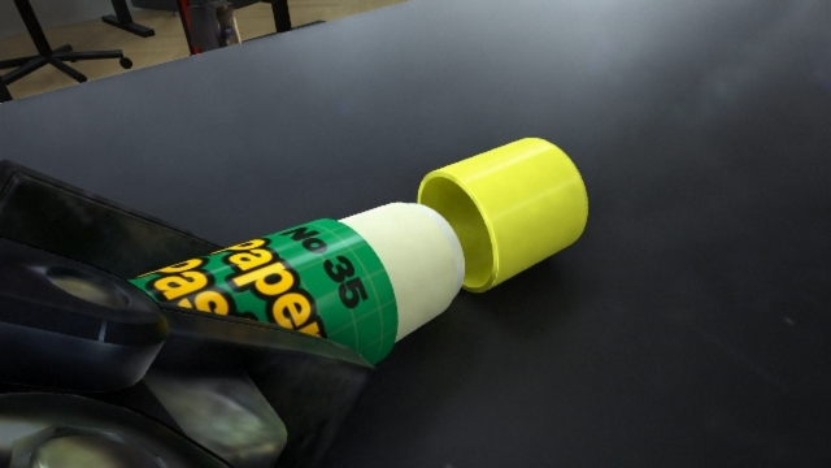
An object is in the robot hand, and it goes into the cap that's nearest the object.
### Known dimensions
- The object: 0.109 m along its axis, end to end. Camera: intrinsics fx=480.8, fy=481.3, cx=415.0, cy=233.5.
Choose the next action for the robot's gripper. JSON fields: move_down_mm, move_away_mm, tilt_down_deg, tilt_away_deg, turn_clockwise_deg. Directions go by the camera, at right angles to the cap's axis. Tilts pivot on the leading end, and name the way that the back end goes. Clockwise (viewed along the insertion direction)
{"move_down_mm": -1.5, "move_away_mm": -2.3, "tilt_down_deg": 0, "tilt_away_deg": 20, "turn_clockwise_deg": 0}

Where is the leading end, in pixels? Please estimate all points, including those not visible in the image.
(422, 254)

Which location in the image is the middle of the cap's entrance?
(453, 233)

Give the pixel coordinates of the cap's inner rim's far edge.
(429, 244)

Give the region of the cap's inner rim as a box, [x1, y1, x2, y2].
[420, 176, 493, 287]

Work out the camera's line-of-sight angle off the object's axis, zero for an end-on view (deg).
45°

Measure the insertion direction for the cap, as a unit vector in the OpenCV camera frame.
[0.83, -0.36, 0.43]

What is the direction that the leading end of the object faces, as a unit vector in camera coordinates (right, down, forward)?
[0.64, -0.27, 0.72]

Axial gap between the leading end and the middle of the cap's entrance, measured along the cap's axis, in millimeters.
8.6 mm

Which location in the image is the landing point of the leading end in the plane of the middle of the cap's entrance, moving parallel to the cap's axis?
(451, 241)

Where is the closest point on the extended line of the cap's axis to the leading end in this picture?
(423, 247)
